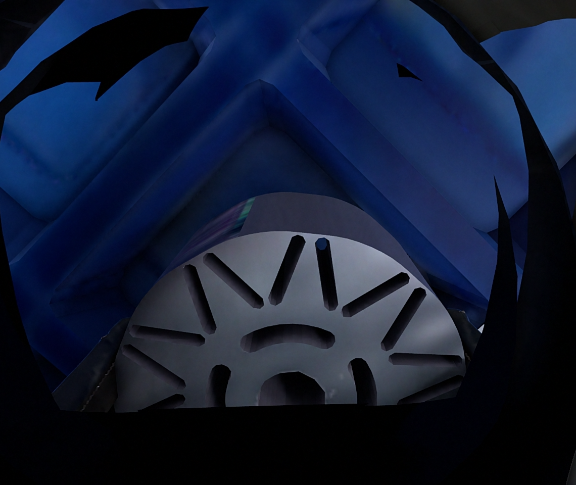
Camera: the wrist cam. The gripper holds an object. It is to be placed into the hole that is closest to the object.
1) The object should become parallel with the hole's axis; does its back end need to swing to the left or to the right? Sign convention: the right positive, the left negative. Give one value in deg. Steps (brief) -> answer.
Leading end at x=293, y=318
30 mm back along its center line: x=292, y=374
If it were straight, that would be at x=293, y=356
The difference has a component of 0.4 px to the left
At about 4.33 px/mm, that's 0.4 / 4.33 = 0.1 mm
Its back end leans asin(0.1 / 30) = 0° that way
=> 0

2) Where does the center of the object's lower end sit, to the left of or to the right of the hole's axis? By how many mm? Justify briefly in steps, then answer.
Leading end at x=293, y=318, hole at x=272, y=307
Gap along the axis ≈ 14.2 mm
Pushed straight in, it lands at x=293, y=305
Its miss has a component of 20.8 px to the right
Scale that way ≈ 3.12 px/mm
Offset = 20.8 / 3.12 = 6.7 mm
=> 6.7 mm right

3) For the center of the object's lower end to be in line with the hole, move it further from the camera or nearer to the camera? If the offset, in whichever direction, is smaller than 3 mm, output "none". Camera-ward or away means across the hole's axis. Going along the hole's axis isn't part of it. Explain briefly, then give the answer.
Leading end at x=293, y=318, hole at x=272, y=307
Gap along the axis ≈ 14.2 mm
Pushed straight in, it lands at x=293, y=305
Its miss has a component of 3.3 px nearer to the camera
Scale that way ≈ 3.03 px/mm
Offset = 3.3 / 3.03 = 1.1 mm
=> none

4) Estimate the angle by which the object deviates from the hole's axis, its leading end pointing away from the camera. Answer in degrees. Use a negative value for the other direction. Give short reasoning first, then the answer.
If it were straight, the object would be seen about 17° from end-on
It's seen about 25° from end-on
Its back end leans 25 - 17 = 8° further from the camera, so its leading end points nearer to the camera
=> -8

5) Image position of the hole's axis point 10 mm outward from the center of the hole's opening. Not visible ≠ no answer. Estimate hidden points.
x=270, y=316

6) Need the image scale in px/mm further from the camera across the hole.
3.0

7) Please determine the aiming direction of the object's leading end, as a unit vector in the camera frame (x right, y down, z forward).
[-0.01, -0.28, 0.96]
